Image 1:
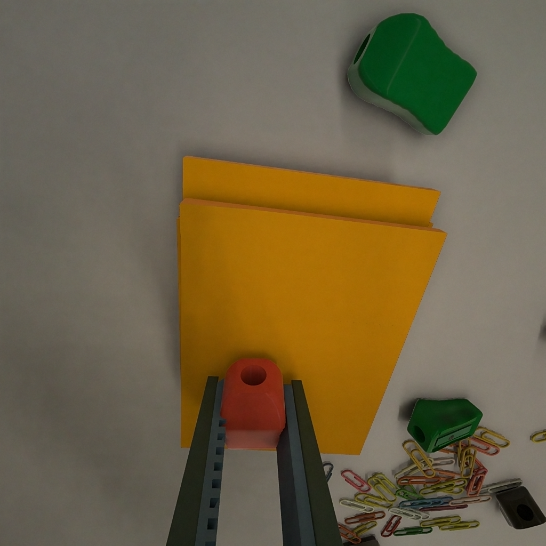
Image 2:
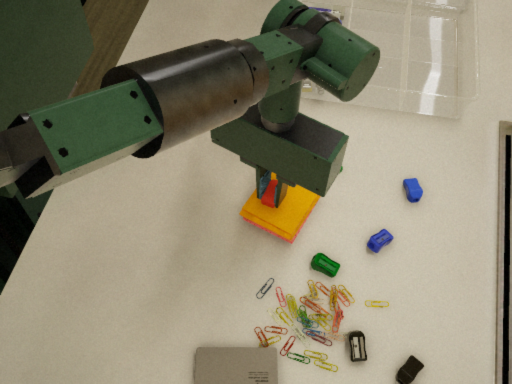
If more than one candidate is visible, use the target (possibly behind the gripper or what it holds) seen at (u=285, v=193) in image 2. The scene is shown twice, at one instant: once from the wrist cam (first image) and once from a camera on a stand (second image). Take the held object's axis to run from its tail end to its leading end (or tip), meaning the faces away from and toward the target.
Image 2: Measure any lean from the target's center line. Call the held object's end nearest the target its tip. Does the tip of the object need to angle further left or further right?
Further left

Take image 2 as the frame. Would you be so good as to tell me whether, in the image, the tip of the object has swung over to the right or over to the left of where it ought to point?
It has swung 2° over to the right.

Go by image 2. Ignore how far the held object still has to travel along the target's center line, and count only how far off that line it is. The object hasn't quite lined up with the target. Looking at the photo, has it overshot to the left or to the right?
It has overshot to the left.

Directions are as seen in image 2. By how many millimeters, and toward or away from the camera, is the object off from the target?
7.4 mm toward the camera.

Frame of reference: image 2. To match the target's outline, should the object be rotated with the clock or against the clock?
with

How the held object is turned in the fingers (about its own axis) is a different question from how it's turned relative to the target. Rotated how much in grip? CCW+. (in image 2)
+5°

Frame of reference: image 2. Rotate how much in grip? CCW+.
-5°

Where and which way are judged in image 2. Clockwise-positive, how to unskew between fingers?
+5°

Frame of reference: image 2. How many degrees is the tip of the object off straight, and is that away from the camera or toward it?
4°, away from the camera
